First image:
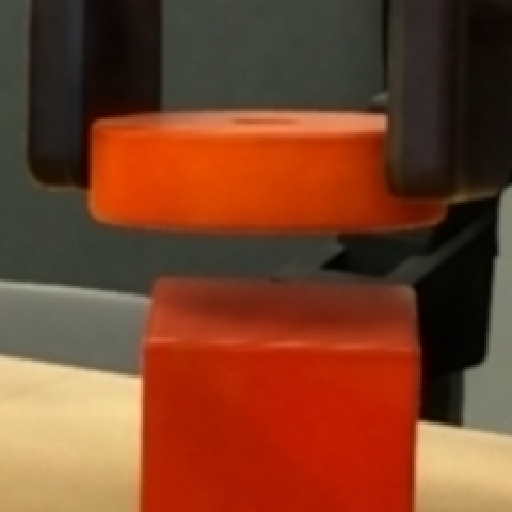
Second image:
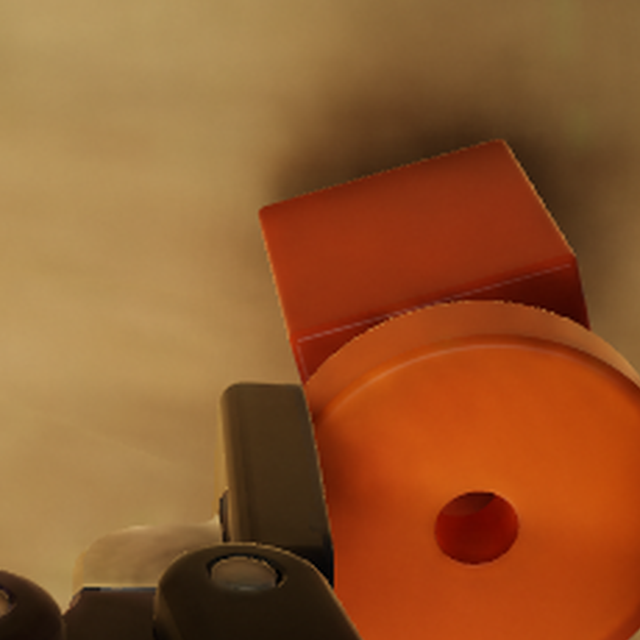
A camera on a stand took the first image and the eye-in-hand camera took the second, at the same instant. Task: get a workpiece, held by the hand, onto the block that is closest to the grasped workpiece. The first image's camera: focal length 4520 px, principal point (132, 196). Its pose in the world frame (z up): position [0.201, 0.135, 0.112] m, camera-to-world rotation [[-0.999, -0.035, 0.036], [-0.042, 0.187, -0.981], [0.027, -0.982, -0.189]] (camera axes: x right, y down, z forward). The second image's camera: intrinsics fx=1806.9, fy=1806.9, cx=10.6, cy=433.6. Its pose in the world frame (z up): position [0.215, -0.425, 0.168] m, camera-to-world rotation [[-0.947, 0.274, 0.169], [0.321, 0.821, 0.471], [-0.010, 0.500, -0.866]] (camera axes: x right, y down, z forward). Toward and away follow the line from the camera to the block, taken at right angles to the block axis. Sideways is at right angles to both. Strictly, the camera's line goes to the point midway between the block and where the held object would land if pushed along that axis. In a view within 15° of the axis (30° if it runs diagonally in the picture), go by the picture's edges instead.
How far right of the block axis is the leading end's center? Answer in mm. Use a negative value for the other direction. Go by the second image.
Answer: -1.7
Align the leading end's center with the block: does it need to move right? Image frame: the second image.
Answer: yes
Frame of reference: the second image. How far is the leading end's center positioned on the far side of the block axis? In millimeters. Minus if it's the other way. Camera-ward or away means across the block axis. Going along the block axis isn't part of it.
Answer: -1.7
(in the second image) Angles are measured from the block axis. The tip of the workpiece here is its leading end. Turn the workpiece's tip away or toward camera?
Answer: toward
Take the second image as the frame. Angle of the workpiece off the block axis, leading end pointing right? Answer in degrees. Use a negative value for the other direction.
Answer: 1
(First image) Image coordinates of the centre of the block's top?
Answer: (283, 309)
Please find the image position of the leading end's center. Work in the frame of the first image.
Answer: (268, 218)
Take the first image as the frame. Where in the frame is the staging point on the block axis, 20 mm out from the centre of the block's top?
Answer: (289, 120)
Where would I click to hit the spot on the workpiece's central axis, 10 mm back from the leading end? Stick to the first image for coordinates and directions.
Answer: (268, 122)
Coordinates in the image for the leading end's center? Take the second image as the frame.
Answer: (464, 481)
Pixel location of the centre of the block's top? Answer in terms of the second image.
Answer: (466, 439)
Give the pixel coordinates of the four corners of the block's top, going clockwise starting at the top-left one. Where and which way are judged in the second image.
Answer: (287, 340), (580, 255), (635, 533), (365, 604)
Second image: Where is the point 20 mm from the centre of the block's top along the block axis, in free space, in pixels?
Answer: (513, 551)
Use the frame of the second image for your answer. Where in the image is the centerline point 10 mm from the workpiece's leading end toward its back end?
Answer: (481, 530)
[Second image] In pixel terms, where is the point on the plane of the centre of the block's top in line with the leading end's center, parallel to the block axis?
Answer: (444, 432)
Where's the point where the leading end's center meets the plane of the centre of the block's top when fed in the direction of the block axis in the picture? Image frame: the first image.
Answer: (265, 305)
